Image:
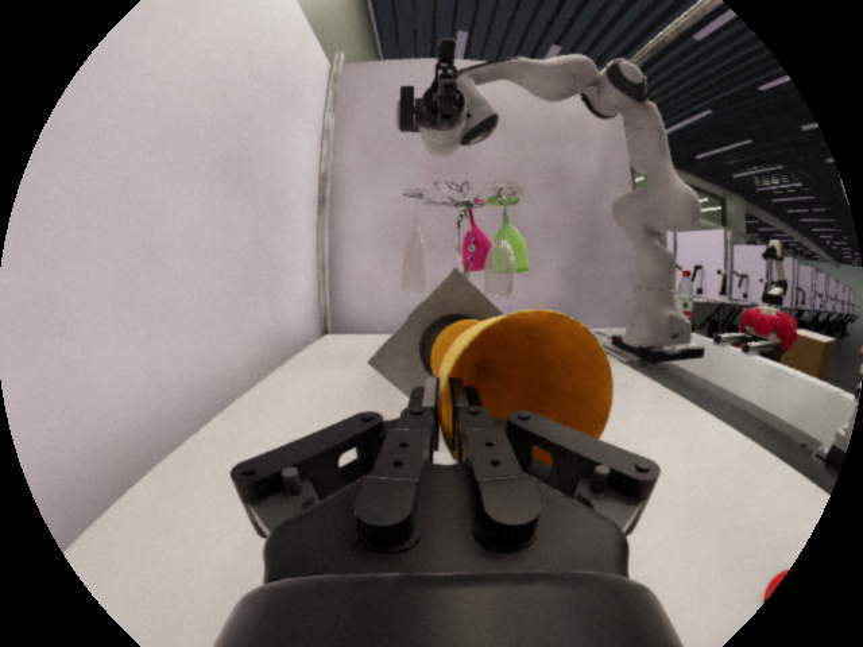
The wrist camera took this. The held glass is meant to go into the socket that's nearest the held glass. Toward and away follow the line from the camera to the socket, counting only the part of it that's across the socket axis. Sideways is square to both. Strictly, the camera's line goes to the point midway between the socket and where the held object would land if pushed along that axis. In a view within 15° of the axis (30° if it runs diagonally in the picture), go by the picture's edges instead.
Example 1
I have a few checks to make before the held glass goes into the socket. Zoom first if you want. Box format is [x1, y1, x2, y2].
[360, 230, 650, 520]
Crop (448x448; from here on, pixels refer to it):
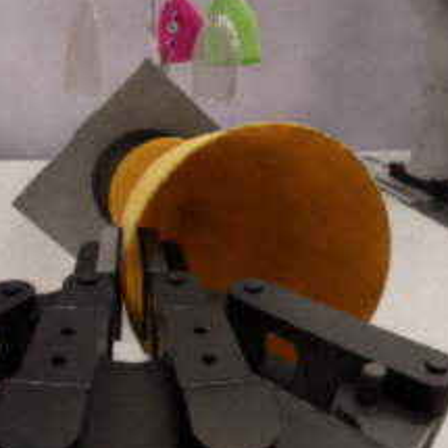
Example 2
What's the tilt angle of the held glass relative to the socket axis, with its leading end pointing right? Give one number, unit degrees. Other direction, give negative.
-5
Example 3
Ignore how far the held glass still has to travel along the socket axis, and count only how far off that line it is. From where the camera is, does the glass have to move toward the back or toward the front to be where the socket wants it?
front
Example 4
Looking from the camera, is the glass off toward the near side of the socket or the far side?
Far side
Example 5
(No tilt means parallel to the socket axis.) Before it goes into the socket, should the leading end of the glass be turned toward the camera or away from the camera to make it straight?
toward
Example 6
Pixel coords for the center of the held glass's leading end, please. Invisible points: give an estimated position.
[169, 198]
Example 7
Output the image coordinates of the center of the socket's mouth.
[146, 184]
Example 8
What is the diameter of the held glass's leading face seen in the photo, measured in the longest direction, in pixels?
121 px
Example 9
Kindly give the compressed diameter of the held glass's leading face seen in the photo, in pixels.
117 px
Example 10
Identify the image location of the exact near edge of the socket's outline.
[123, 134]
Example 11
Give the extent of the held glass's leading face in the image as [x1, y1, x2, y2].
[109, 137, 227, 257]
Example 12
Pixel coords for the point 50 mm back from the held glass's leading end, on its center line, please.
[186, 210]
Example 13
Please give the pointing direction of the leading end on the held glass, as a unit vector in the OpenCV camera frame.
[-0.05, -0.01, 1.00]
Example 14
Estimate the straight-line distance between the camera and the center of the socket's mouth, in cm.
31.5 cm
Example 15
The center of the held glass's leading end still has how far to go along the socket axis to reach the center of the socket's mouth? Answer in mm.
Unclear from this far: about 18 to 50 mm. A closer look would settle it.
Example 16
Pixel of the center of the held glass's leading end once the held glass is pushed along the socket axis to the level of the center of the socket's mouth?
[163, 186]
